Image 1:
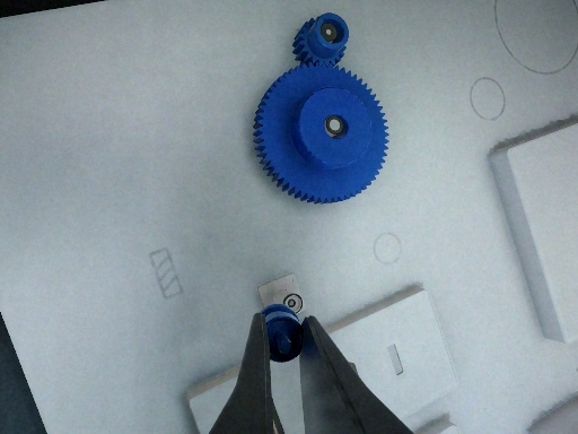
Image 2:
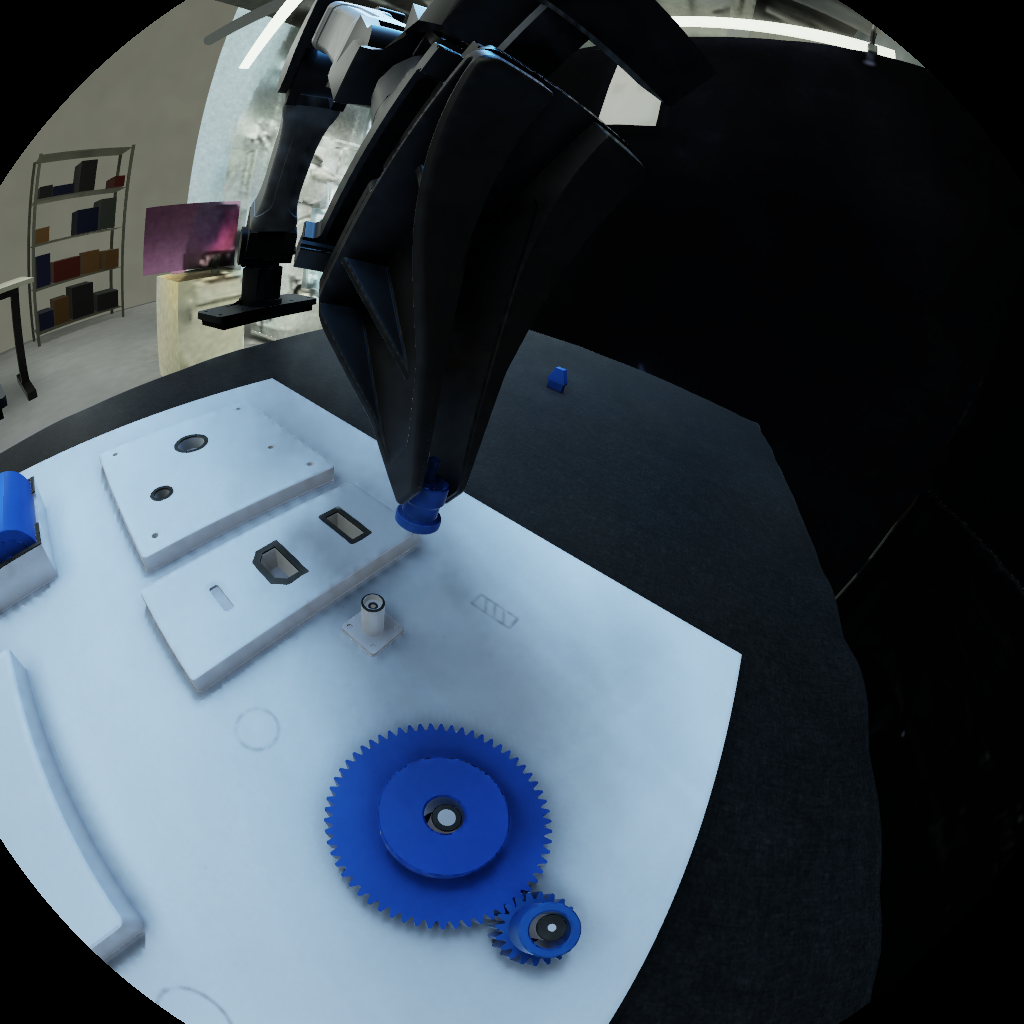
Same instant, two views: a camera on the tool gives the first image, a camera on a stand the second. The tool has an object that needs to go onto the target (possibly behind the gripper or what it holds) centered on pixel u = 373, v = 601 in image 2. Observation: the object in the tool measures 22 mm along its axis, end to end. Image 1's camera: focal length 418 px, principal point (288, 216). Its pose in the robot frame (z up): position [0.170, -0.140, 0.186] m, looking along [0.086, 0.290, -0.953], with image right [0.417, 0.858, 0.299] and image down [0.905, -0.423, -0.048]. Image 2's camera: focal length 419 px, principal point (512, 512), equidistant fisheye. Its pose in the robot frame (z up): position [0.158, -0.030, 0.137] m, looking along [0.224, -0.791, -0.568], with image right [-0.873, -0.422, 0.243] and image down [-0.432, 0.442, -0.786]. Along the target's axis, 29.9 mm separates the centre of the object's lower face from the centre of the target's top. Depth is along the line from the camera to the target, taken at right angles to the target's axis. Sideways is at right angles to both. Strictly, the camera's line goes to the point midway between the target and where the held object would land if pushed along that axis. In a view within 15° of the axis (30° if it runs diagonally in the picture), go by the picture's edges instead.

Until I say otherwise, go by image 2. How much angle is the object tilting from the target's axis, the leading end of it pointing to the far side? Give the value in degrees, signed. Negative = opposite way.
-7.5

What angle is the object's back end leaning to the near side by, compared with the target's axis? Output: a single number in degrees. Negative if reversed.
-7.5

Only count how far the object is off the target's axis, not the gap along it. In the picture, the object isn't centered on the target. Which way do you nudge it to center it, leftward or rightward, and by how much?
Leftward, 12.4 mm

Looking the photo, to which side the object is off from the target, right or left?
Right

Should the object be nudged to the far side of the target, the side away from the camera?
No

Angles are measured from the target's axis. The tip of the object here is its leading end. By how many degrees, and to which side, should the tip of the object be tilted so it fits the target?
7.0° to the right

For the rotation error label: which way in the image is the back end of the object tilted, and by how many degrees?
Right, 7.0°
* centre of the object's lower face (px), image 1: (277, 325)
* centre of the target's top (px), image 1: (293, 303)
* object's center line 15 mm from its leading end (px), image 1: (282, 339)
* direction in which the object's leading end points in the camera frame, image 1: [-0.13, 0.00, 0.99]
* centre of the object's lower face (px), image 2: (416, 521)
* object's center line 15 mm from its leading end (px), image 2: (428, 480)
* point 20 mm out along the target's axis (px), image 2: (374, 560)
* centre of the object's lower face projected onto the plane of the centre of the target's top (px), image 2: (408, 585)
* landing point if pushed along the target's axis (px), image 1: (256, 310)

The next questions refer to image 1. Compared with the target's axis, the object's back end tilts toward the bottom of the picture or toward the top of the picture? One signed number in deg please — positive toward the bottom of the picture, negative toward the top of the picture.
+7.7

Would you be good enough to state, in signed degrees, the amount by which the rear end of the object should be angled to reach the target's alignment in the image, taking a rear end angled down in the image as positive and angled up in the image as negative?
-7.7°

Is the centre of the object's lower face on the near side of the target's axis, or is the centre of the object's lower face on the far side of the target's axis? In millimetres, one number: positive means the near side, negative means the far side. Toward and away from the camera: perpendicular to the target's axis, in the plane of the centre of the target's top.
+12.0
